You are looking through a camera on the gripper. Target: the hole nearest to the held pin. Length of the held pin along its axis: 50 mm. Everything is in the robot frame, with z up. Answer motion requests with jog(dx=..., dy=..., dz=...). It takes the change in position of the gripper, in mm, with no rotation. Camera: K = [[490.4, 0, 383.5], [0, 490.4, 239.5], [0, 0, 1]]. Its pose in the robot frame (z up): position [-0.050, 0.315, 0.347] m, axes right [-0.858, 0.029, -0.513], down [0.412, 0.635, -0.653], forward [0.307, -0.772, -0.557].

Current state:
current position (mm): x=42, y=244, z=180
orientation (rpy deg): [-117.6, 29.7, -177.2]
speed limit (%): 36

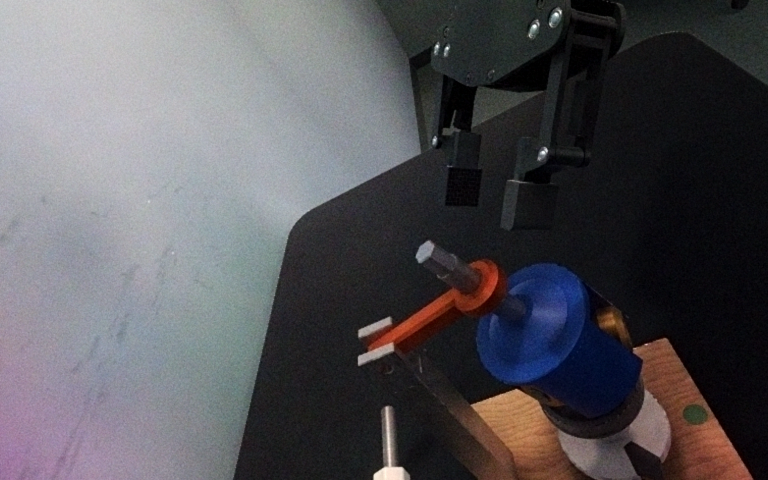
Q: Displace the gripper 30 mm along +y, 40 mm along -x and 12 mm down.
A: jog(dx=-40, dy=30, dz=-12)

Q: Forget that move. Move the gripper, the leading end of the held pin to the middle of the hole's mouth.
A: jog(dx=4, dy=-26, dz=-6)

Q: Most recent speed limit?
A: 36%
